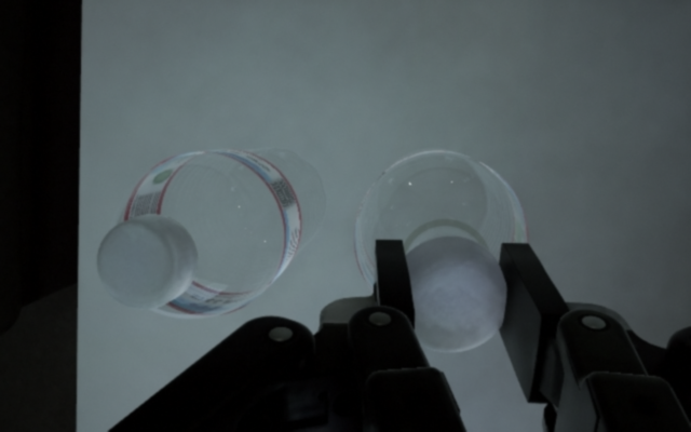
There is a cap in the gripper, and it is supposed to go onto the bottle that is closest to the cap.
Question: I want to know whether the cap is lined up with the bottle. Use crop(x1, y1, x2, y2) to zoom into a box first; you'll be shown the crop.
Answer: crop(350, 150, 560, 360)
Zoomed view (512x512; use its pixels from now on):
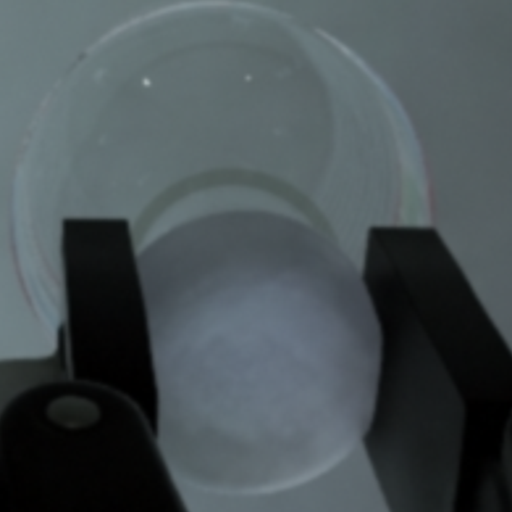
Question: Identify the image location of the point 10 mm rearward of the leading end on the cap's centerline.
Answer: (250, 377)
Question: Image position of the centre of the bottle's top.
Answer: (235, 298)
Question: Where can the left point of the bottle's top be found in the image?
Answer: (138, 296)
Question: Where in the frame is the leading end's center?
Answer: (237, 328)
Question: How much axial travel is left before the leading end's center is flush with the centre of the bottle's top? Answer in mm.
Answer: Can't tell exactly when looking along the axis: about 8 to 27 mm. A look from the side would help.
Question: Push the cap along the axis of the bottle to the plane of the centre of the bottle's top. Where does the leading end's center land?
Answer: (230, 295)
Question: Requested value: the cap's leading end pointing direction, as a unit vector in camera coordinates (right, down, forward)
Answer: [0.01, -0.39, 0.92]
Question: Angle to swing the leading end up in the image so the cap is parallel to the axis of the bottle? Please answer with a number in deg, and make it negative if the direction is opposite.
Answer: -16
